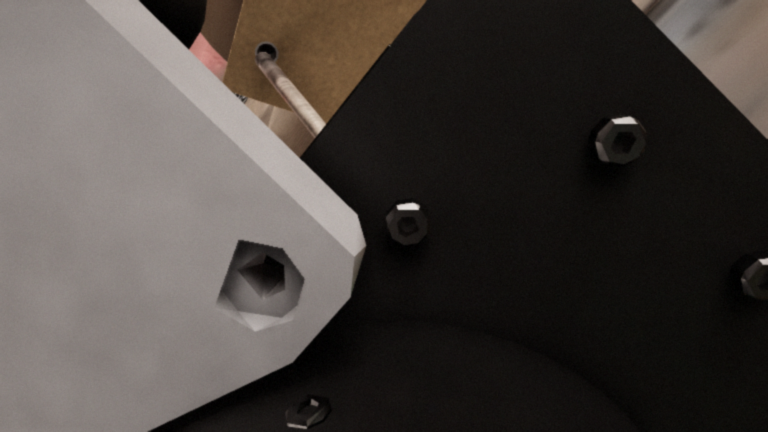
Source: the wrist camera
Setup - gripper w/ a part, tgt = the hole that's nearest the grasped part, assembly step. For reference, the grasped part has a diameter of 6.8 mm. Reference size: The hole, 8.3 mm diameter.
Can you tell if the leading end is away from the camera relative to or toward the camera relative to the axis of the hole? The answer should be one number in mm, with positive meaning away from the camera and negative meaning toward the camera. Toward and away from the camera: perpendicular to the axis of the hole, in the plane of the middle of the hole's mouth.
2
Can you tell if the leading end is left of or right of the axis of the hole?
left
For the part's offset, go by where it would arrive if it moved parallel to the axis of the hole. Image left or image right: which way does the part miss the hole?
Image left
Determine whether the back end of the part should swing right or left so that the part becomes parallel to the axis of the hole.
left
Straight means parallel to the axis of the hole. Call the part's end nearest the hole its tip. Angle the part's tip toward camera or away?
away
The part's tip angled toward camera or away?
toward
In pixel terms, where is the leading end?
[262, 59]
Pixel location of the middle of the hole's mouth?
[266, 53]
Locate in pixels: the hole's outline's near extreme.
[267, 43]
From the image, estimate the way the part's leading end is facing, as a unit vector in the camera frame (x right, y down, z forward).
[-0.53, -0.66, 0.53]
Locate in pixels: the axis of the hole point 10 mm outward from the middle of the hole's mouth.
[266, 61]
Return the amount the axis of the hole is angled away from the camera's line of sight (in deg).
19°
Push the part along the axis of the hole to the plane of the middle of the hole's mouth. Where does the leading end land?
[262, 56]
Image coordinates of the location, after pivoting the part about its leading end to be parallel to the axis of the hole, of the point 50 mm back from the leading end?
[256, 108]
